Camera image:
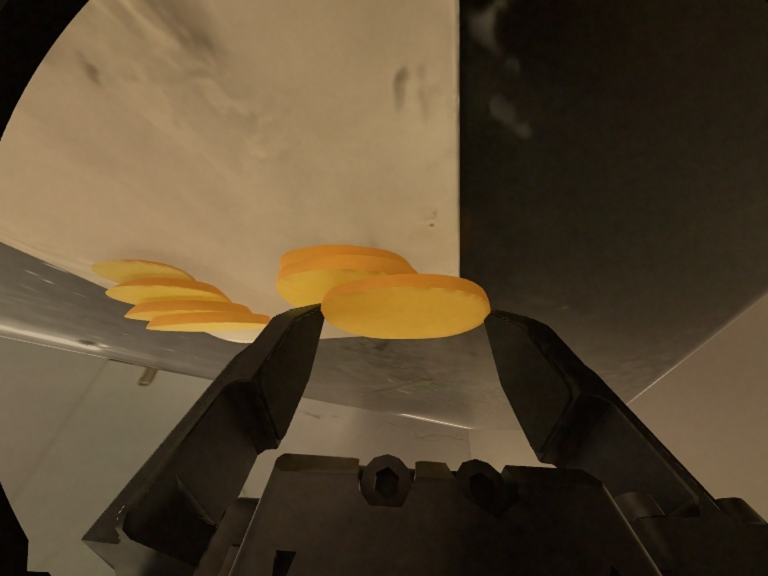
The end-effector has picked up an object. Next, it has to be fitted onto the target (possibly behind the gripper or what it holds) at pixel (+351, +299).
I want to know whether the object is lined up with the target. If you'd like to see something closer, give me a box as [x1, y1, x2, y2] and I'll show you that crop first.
[250, 30, 720, 500]
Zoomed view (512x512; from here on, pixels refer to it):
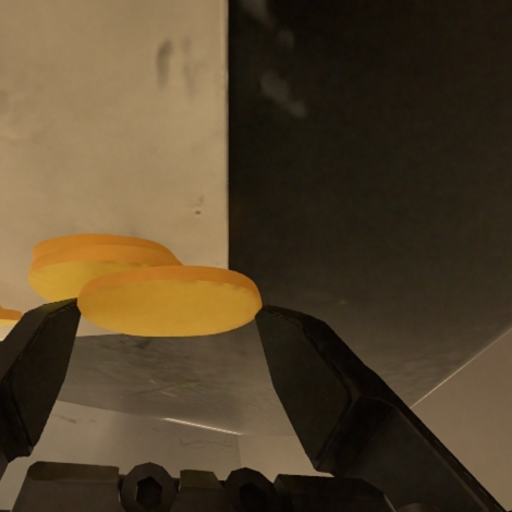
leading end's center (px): [167, 301]
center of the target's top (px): [110, 293]
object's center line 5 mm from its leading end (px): [167, 312]
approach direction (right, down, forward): [0.04, -0.84, 0.54]
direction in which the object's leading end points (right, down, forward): [0.03, -0.84, 0.54]
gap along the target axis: 0.005 m
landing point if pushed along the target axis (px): [167, 290]
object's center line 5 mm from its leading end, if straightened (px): [167, 312]
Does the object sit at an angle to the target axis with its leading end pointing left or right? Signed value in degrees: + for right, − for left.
-1.1
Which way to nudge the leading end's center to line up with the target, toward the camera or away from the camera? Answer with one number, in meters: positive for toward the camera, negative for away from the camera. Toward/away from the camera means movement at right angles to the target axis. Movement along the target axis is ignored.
-0.006
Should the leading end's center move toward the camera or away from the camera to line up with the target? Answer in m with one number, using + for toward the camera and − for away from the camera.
-0.006
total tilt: 1.2 degrees
